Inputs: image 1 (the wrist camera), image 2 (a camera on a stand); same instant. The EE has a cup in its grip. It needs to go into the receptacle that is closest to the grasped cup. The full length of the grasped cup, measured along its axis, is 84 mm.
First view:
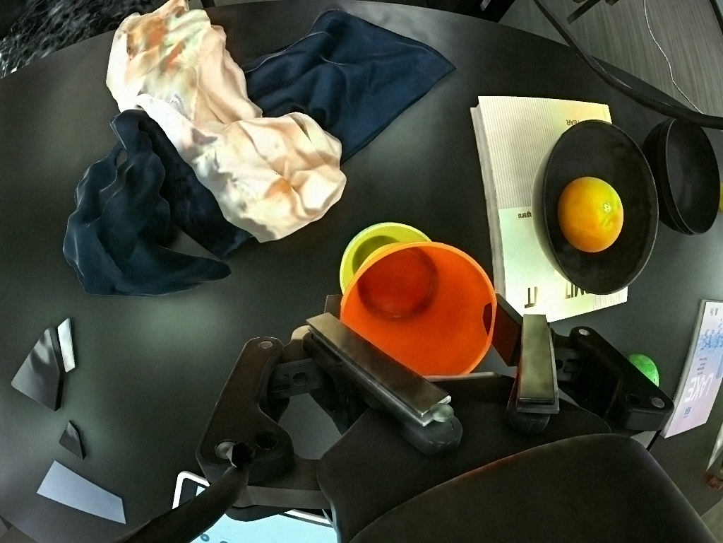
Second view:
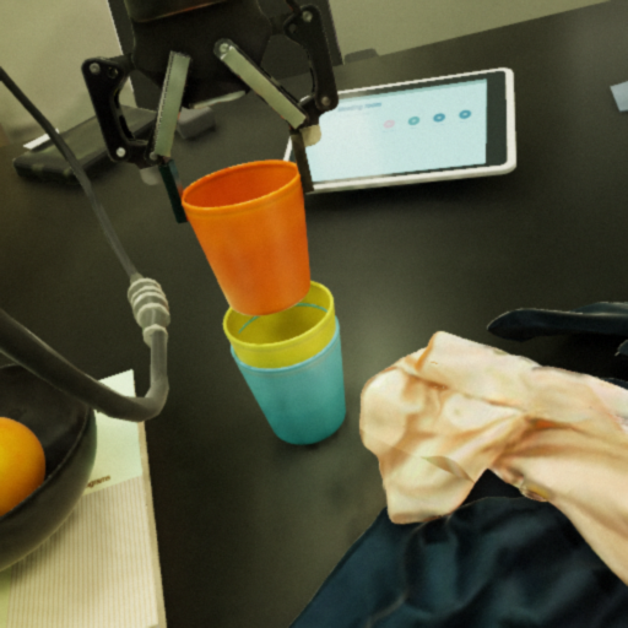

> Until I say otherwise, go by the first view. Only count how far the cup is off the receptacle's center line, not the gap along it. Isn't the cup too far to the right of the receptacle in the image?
Yes

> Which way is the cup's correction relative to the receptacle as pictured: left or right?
Left

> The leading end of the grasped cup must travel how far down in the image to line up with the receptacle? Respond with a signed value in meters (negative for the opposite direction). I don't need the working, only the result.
-0.003

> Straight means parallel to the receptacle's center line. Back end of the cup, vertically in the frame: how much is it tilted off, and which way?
5°, down

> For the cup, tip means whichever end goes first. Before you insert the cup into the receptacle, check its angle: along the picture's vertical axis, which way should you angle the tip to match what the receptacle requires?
Down

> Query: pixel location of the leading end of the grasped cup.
(397, 282)

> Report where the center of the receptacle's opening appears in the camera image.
(392, 276)

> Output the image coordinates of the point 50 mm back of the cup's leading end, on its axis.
(409, 303)

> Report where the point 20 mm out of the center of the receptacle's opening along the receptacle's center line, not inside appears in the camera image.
(397, 280)

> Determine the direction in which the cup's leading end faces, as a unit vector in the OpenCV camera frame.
[-0.03, -0.20, 0.98]

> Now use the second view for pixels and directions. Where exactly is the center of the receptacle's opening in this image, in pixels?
(277, 310)

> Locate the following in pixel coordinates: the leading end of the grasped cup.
(271, 297)

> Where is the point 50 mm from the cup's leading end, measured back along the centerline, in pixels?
(253, 231)

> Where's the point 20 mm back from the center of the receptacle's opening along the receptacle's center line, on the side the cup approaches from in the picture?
(270, 286)

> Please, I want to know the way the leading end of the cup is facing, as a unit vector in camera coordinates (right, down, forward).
[0.20, 0.85, 0.48]

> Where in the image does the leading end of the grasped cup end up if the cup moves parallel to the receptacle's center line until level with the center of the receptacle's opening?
(274, 309)

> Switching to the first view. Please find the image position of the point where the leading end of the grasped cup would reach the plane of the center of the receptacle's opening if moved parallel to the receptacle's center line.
(395, 280)

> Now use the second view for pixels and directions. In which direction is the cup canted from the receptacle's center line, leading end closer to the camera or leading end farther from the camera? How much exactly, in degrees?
Closer, 5 deg

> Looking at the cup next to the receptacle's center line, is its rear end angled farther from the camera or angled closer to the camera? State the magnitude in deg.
Farther, 5 deg

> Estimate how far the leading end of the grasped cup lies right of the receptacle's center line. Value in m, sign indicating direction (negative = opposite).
-0.002

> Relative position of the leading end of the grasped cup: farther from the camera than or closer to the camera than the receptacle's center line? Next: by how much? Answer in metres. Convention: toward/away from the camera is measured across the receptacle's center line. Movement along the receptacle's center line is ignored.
Farther, 0.003 m
